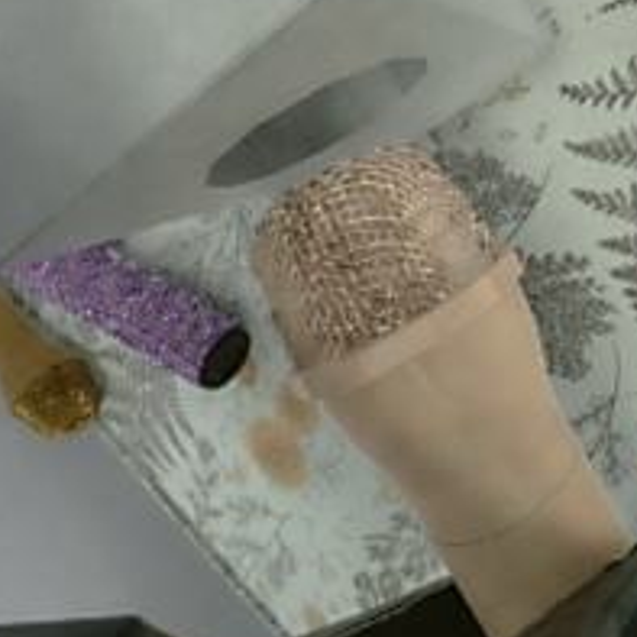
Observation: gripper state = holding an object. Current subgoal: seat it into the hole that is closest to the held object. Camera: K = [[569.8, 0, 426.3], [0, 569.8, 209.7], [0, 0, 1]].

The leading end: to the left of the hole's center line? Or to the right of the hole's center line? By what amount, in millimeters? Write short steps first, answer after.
Leading end at (323, 171), hole at (321, 126)
Gap along the axis ≈ 9.0 mm
Pushed straight in, it lands at (300, 132)
Its miss has a component of 21.3 px left
Scale that way ≈ 4.88 px/mm
Offset = 21.3 / 4.88 = 4.4 mm
Answer: Left, 4.4 mm
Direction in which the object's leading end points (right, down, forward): [-0.50, -0.87, -0.01]
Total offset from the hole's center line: 6.1 mm
